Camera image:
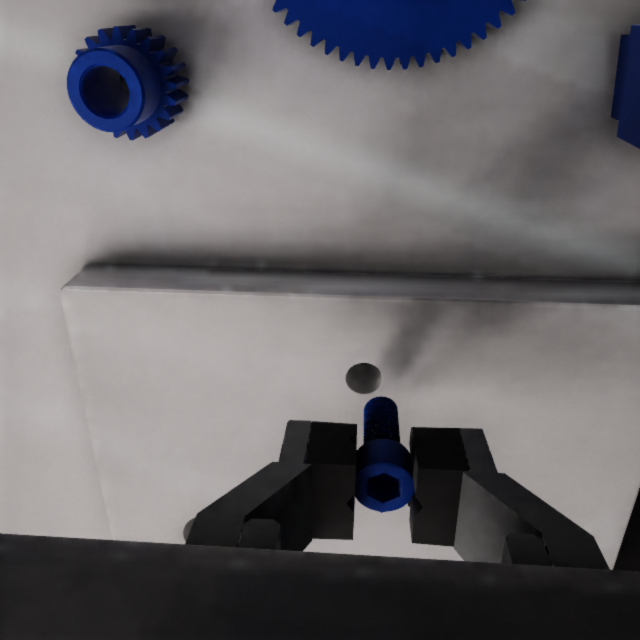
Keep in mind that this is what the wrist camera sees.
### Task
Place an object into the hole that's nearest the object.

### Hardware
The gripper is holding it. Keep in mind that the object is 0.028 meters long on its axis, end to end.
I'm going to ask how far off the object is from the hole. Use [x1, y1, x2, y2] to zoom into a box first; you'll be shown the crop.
[300, 340, 470, 510]
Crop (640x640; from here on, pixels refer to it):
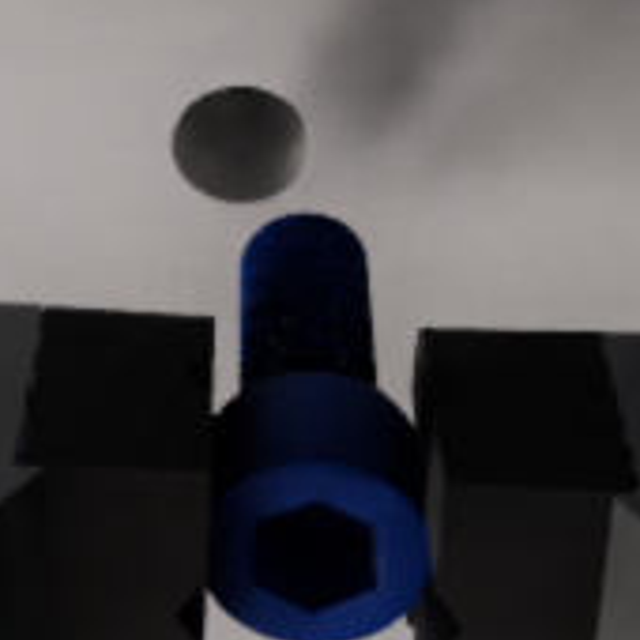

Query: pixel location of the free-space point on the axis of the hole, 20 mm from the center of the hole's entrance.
[239, 331]

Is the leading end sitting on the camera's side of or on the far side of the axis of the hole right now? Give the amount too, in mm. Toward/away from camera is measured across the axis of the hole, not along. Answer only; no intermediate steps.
3 mm to the far side

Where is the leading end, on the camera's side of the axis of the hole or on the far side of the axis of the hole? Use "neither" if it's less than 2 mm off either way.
Far side

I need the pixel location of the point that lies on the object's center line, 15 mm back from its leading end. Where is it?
[308, 404]

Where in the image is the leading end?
[303, 261]

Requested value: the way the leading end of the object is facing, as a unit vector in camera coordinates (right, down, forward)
[0.07, -0.42, 0.91]

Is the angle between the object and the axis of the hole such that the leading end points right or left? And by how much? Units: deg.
0 deg

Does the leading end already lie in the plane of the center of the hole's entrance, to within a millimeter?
No

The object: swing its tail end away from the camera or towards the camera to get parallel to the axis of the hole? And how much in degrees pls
3 deg away

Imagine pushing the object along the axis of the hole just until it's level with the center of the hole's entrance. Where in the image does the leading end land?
[301, 188]

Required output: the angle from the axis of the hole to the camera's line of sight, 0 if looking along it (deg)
33

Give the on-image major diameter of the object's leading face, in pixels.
128

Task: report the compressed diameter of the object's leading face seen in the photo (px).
107

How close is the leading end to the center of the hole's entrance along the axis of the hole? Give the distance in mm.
8 mm

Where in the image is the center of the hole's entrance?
[241, 145]
